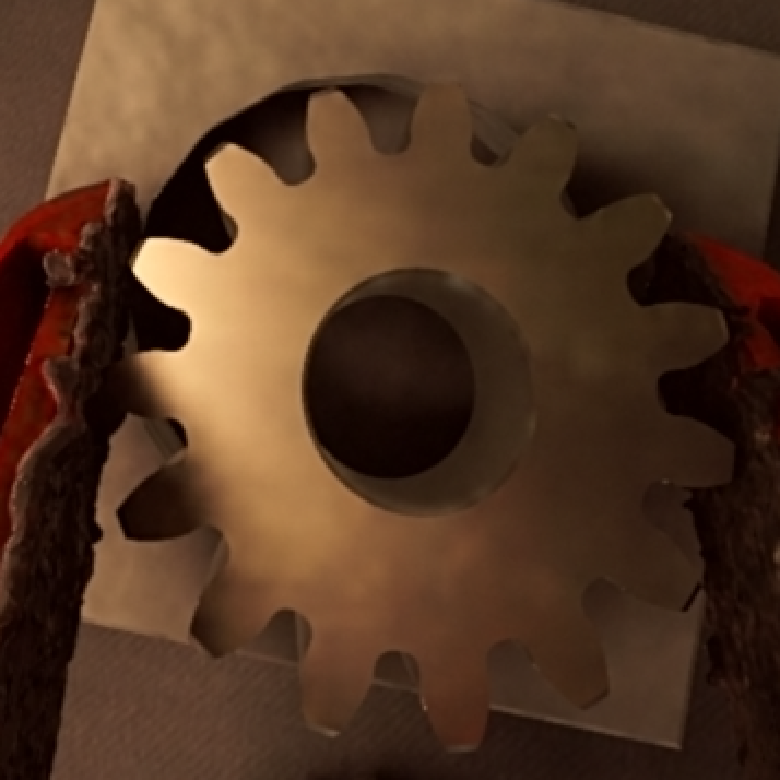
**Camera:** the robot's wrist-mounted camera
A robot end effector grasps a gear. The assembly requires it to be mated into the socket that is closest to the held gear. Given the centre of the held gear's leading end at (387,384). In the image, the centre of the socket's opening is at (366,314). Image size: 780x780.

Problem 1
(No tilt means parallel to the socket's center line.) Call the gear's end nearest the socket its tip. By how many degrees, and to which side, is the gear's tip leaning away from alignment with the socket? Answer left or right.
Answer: 4.0 degrees, right
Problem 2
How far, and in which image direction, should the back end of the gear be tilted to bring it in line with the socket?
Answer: 4.0° to the right
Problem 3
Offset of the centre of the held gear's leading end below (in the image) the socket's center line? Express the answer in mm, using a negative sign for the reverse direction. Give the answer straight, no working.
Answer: 5
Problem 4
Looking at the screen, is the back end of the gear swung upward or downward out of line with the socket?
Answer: upward
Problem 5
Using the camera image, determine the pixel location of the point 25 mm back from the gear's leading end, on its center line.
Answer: (420,388)
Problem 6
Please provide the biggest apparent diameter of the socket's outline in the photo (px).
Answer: 495 px
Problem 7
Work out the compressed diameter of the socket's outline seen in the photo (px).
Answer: 476 px
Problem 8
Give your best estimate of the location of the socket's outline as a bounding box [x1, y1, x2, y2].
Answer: [124, 75, 600, 568]
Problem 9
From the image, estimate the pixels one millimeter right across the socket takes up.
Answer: 11.0
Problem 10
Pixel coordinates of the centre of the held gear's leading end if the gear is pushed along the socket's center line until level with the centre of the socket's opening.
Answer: (379,376)
